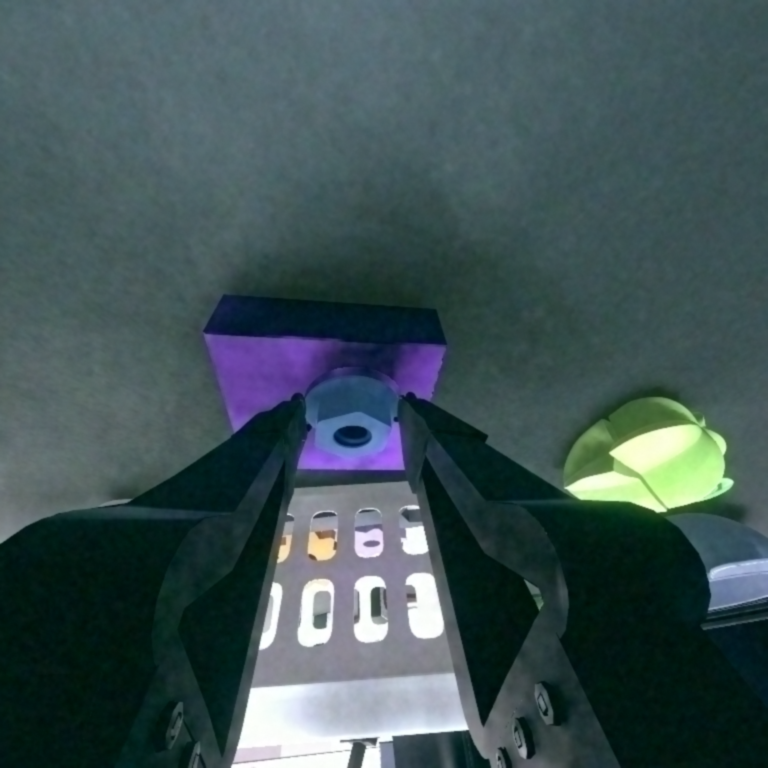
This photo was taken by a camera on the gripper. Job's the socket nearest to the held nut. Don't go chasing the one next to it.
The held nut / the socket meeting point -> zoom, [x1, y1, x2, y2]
[270, 280, 460, 470]
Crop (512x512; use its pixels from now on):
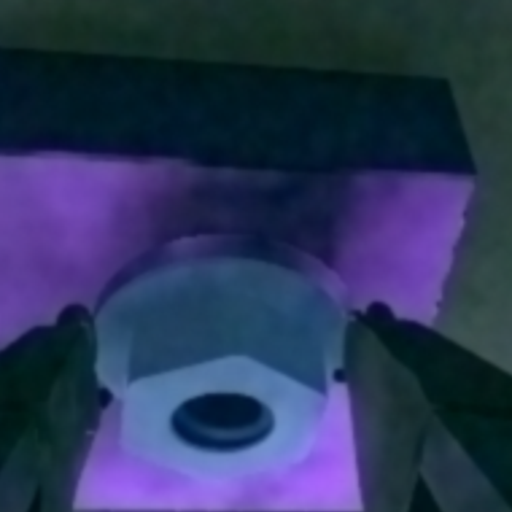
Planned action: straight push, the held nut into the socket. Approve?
Not yet. Swing the held nut's rear end 2 degrees to the near side, pivoting on its leading end. Shift the held nut 8.9 mm to the far side. Then guide it straight in.
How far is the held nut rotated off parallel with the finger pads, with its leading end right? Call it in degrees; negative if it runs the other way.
-1
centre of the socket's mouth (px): (226,332)
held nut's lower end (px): (222,345)
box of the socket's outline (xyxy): [92, 233, 357, 413]
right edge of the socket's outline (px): (357,333)
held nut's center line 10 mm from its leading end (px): (222,407)
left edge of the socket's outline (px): (92,332)
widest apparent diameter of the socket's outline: 266 px
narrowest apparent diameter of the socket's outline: 180 px
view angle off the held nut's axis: 51 degrees
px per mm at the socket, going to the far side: 4.6
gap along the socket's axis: 10.5 mm
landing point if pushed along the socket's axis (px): (223,289)
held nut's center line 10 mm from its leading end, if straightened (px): (221,405)
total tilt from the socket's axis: 2 degrees
